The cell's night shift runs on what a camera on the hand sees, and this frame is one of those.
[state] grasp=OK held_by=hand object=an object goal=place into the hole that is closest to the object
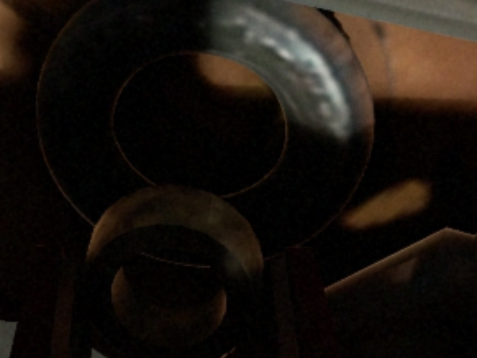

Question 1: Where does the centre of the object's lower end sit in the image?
(174, 264)

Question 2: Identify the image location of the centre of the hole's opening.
(194, 146)

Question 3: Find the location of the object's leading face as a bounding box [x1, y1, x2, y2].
[88, 184, 263, 338]

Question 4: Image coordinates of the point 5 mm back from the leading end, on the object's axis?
(170, 284)

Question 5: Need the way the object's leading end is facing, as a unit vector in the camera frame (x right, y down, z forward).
[0.17, -0.36, 0.92]

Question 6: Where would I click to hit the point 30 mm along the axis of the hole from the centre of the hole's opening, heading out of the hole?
(166, 278)

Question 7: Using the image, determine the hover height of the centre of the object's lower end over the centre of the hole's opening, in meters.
0.020 m

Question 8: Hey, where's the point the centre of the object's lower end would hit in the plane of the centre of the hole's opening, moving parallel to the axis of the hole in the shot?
(191, 178)

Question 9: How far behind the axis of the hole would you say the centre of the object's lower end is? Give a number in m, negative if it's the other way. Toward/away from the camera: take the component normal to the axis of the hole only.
0.006

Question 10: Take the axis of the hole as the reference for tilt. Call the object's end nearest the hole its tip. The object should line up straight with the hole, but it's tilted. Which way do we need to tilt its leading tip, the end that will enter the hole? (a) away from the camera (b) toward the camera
b

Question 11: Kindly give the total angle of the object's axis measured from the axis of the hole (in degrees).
10 degrees
